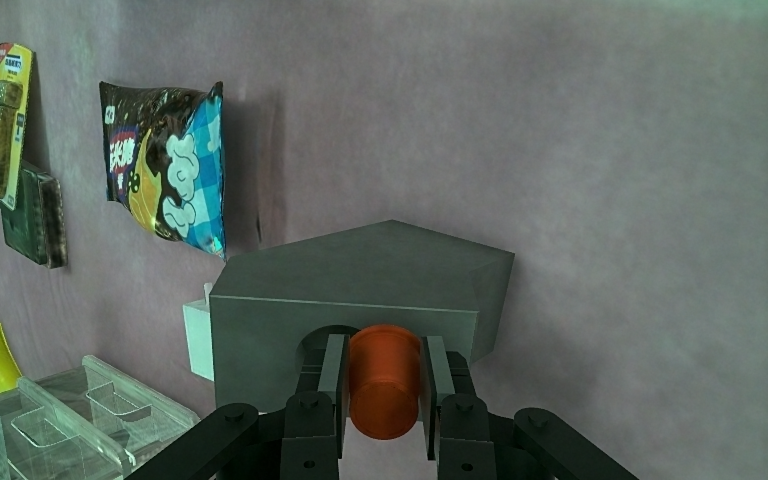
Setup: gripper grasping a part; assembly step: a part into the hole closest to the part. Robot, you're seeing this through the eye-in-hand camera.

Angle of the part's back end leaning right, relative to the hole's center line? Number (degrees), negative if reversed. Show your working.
Leading end at [384, 363]
20 mm back along its center line: [384, 395]
If it were straight, that would be at [384, 400]
The difference has a component of 0.7 px left
At about 3.1 px/mm, that's 0.7 / 3.1 = 0.2 mm
Its back end leans asin(0.2 / 20) = 1° that way, so its leading end points right
So: -1

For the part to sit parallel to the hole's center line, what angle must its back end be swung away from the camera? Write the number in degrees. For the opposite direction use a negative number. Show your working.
Leading end at [384, 363]
20 mm back along its center line: [384, 395]
If it were straight, that would be at [384, 400]
The difference has a component of 5.1 px towards the camera
At about 2.49 px/mm, that's 5.1 / 2.49 = 2.0 mm
Its back end leans asin(2.0 / 20) = 6° that way, so its leading end points away from the camera
So: 6

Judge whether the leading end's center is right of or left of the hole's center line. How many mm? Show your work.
Leading end at [384, 363], hole at [338, 362]
Gap along the axis ≈ 7.0 mm
Pushed straight in, it lands at [384, 351]
Its miss has a component of 44.9 px right
Scale that way ≈ 2.73 px/mm
Offset = 44.9 / 2.73 = 16.4 mm
So: 16.4 mm right

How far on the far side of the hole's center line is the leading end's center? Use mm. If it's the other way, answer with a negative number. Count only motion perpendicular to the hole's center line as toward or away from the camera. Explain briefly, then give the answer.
Leading end at [384, 363], hole at [338, 362]
Gap along the axis ≈ 7.0 mm
Pushed straight in, it lands at [384, 351]
Its miss has a component of 14.0 px towards the camera
Scale that way ≈ 2.26 px/mm
Offset = 14.0 / 2.26 = 6.2 mm
So: -6.2

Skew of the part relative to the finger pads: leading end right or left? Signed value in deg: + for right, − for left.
1
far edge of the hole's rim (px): [337, 398]
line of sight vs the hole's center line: 36 degrees
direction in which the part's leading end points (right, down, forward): [0.01, -0.31, 0.95]
